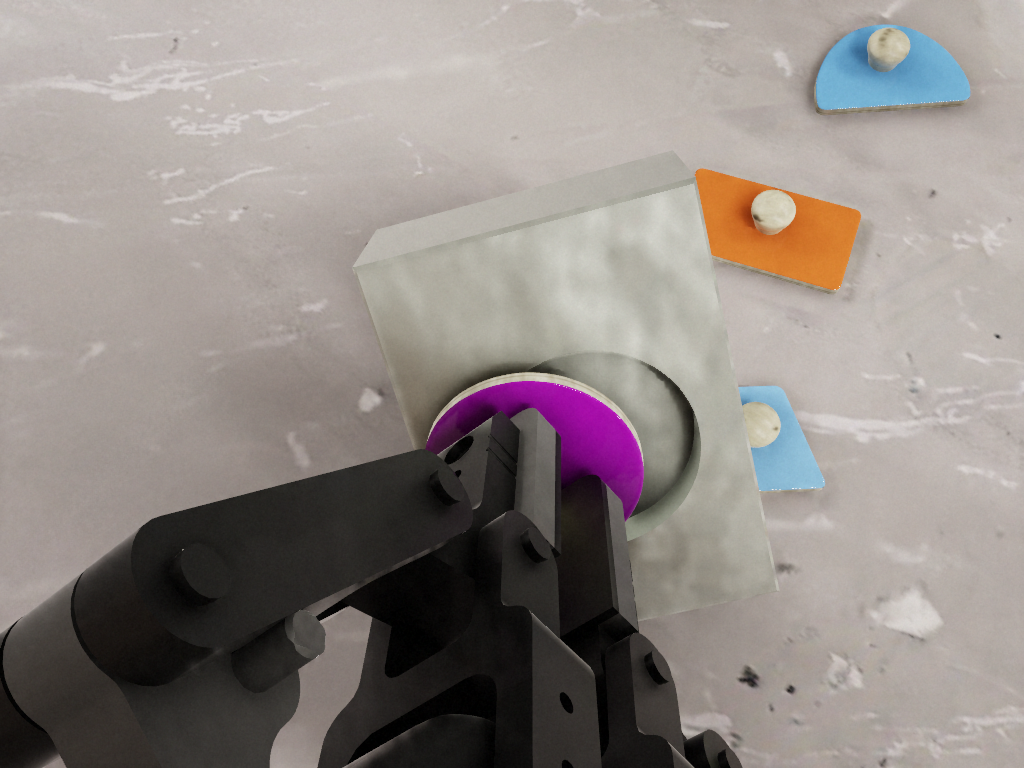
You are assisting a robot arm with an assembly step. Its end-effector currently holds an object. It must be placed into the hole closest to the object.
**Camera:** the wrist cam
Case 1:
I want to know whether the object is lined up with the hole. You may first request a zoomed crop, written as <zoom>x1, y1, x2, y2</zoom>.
<zoom>330, 258, 840, 768</zoom>
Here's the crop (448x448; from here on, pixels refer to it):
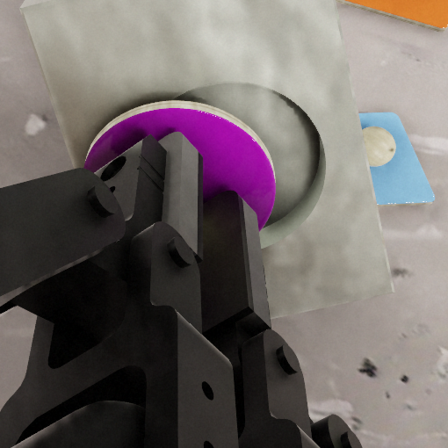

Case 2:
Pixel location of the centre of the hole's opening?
(229, 171)

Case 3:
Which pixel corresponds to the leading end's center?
(178, 181)

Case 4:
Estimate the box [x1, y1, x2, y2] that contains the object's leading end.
[84, 99, 275, 253]

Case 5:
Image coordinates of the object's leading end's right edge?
(275, 179)

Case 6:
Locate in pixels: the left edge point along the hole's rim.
(133, 176)

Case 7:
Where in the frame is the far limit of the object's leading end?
(186, 254)

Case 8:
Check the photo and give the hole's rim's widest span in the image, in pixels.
192

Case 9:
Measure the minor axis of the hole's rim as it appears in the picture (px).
171

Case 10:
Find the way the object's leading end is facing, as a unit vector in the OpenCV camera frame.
[0.08, -0.52, 0.85]

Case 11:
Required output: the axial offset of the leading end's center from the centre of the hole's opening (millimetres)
5.1

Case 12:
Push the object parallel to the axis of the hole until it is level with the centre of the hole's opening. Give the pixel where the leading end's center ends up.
(178, 171)

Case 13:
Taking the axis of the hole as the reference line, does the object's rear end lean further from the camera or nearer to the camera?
further

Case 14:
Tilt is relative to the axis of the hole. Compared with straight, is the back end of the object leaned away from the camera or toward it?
Away from the camera

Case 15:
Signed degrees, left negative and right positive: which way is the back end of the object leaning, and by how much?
-4°

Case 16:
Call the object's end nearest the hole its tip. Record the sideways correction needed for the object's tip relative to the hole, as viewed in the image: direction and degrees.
Left, 4°
